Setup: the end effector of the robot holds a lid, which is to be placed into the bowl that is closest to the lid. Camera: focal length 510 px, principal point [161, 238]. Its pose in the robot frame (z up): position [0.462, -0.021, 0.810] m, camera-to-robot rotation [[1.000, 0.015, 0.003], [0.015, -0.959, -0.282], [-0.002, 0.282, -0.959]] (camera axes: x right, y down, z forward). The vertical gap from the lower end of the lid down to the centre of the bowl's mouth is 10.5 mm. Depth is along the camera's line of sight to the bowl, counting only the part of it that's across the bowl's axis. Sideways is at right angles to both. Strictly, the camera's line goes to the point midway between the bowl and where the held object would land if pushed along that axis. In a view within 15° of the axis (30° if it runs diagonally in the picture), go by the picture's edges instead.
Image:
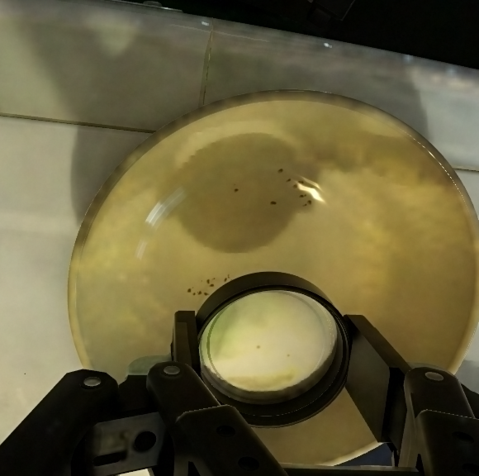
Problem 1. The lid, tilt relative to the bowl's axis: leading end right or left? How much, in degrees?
1° right
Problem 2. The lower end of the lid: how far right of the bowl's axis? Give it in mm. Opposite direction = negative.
-8.1
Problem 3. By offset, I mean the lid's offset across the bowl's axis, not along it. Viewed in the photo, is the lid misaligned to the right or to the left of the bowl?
Left
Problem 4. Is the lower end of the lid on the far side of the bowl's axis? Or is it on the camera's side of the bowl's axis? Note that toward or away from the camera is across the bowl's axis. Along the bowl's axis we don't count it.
far side
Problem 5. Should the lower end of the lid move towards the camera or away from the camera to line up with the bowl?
towards
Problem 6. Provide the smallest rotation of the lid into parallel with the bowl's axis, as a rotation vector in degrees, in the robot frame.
[-2, 0, 0]
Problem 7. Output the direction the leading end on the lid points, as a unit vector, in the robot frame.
[0.00, 0.03, -1.00]
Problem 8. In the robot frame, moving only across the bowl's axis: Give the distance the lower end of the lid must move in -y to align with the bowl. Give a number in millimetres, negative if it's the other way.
-8.0
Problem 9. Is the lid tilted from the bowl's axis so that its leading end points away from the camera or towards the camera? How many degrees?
1° towards
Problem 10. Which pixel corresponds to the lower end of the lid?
[264, 340]
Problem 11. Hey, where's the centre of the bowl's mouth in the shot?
[275, 305]
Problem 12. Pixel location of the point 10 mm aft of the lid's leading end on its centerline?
[270, 356]
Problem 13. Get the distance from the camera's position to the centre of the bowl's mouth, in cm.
18.2 cm
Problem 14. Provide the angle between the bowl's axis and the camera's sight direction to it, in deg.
27
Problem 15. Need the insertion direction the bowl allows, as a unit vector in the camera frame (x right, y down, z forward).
[0.00, -0.28, 0.96]
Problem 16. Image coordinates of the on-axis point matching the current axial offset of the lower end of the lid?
[282, 318]
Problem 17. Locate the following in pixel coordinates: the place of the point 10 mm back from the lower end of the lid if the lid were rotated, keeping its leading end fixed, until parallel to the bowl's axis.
[270, 355]
